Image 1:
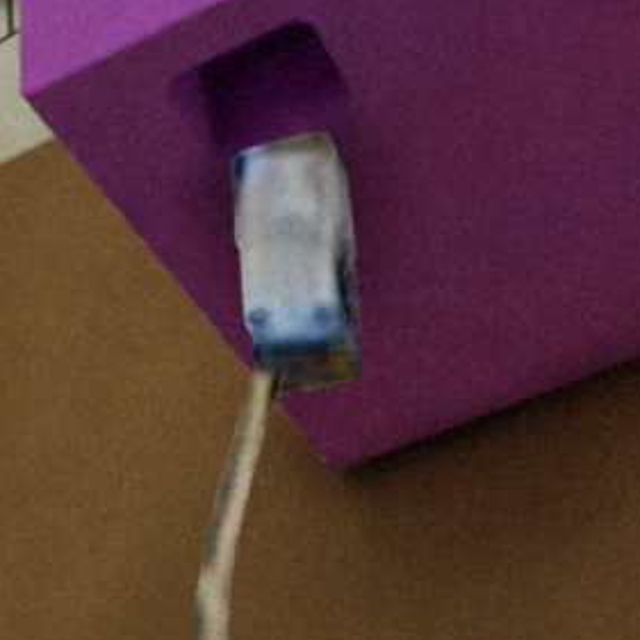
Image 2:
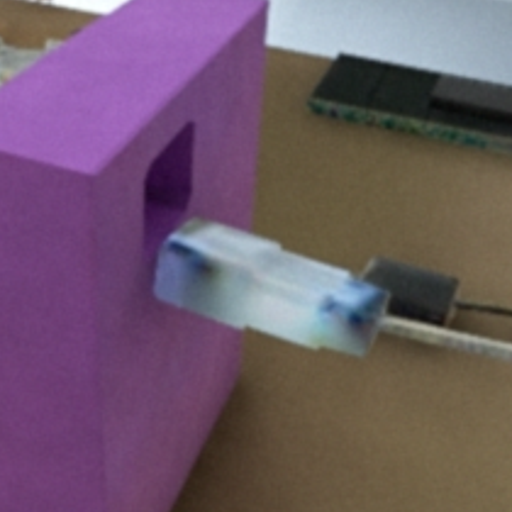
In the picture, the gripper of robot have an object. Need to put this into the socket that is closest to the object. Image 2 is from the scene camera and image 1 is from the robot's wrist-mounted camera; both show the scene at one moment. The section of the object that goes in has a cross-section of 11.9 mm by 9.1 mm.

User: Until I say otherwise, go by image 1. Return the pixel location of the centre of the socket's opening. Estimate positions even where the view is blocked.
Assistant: (261, 95)
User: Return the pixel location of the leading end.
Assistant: (288, 162)
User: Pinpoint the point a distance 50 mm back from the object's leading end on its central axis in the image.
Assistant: (339, 552)
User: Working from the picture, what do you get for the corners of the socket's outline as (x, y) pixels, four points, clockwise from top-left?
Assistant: (158, 83), (305, 13), (360, 106), (220, 169)
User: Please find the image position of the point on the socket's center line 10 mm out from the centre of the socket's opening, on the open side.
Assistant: (272, 155)
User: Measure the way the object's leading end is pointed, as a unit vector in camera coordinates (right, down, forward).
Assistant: [-0.04, -0.75, 0.66]
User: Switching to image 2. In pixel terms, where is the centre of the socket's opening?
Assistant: (169, 189)
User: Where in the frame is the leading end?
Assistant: (173, 255)
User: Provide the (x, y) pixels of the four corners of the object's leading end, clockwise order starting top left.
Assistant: (158, 243), (193, 211), (186, 266), (151, 301)
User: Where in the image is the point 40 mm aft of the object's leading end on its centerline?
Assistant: (459, 340)
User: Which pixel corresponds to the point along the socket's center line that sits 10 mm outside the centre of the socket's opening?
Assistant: (240, 206)
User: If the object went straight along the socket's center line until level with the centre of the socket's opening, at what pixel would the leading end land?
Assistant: (164, 253)
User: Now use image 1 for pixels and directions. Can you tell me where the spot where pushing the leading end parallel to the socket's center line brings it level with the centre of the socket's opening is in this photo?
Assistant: (286, 154)
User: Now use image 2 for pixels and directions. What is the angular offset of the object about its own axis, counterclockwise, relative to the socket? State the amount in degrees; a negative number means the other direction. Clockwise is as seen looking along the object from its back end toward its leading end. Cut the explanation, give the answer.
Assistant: -7
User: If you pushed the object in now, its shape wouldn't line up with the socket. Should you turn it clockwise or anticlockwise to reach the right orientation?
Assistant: Turn it anticlockwise.
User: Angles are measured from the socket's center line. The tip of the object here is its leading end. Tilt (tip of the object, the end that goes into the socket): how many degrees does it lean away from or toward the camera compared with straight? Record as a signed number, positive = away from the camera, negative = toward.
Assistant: 2°
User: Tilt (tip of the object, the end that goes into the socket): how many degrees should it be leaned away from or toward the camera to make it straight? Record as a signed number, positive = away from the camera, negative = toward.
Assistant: -2°
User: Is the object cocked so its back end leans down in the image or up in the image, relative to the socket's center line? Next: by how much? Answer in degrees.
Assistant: down, 4°
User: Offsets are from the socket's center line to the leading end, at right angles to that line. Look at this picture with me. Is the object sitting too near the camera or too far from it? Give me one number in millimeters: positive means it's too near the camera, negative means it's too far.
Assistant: -4 mm
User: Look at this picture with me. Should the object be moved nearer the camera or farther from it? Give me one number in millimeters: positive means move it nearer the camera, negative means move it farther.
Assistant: +4 mm
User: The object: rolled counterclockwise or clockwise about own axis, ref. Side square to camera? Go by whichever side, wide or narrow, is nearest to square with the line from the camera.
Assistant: counterclockwise
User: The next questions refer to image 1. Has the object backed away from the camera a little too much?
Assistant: Yes
